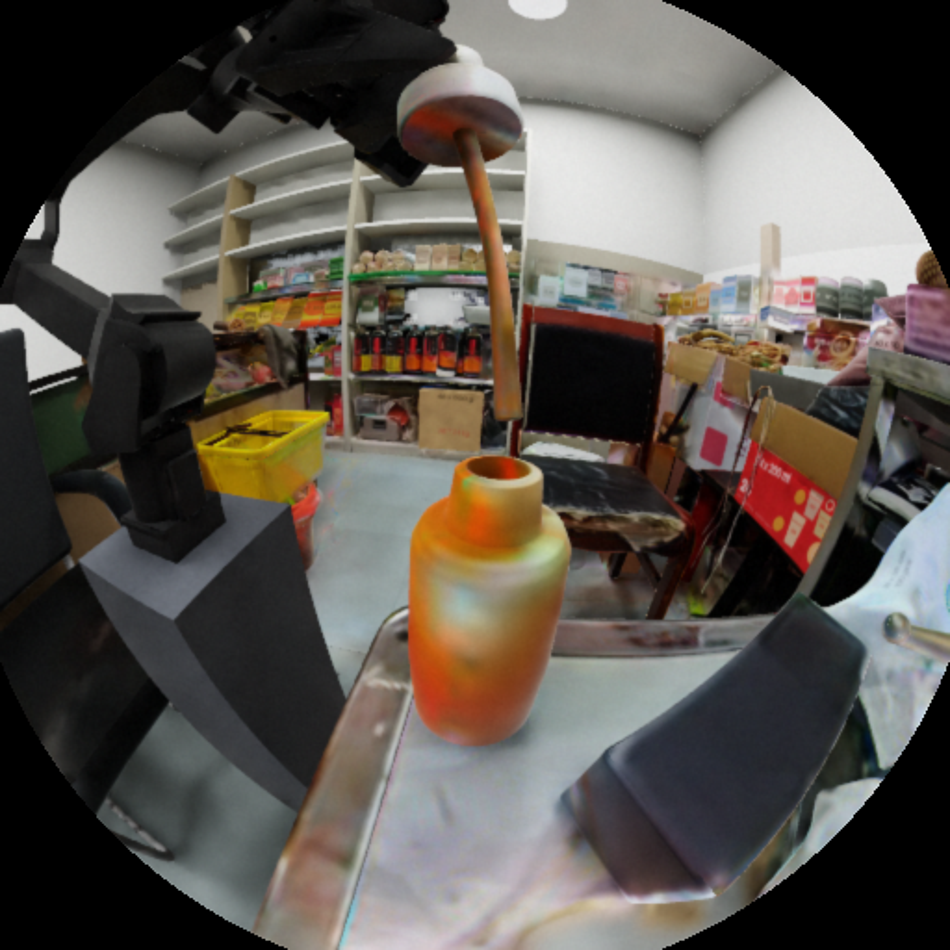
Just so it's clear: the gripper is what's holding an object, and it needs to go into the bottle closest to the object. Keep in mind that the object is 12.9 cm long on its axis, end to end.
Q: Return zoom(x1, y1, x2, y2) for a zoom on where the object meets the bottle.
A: zoom(400, 300, 620, 520)
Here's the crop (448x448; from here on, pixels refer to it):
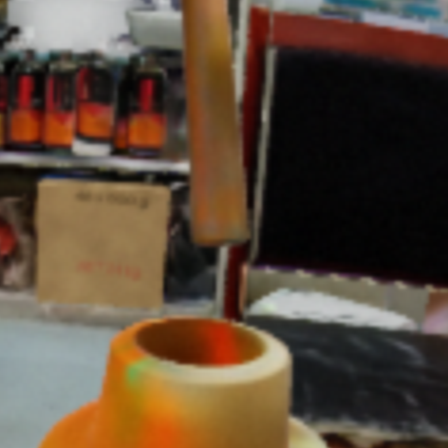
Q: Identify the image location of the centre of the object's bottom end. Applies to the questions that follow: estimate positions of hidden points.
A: [221, 246]
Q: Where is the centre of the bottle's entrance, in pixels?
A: [201, 341]
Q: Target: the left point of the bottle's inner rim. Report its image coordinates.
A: [136, 335]
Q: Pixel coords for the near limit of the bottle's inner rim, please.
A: [198, 367]
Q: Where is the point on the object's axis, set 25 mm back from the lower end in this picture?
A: [197, 43]
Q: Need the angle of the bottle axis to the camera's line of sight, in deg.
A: 68°
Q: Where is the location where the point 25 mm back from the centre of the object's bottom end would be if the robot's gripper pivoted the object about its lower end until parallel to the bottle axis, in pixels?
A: [240, 37]
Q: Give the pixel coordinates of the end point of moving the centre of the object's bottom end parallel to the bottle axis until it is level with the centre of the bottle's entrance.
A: [214, 318]
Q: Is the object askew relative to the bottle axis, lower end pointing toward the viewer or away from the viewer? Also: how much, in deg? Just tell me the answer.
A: toward, 11°
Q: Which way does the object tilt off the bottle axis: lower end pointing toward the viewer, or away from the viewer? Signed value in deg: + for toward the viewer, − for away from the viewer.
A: 11
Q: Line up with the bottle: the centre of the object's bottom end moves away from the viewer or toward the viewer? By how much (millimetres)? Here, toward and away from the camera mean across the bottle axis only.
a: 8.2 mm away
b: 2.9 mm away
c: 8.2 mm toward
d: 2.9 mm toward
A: c
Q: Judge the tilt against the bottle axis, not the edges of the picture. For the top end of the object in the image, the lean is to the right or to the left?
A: left
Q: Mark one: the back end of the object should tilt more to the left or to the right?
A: right
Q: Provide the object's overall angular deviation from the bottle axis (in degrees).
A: 16°
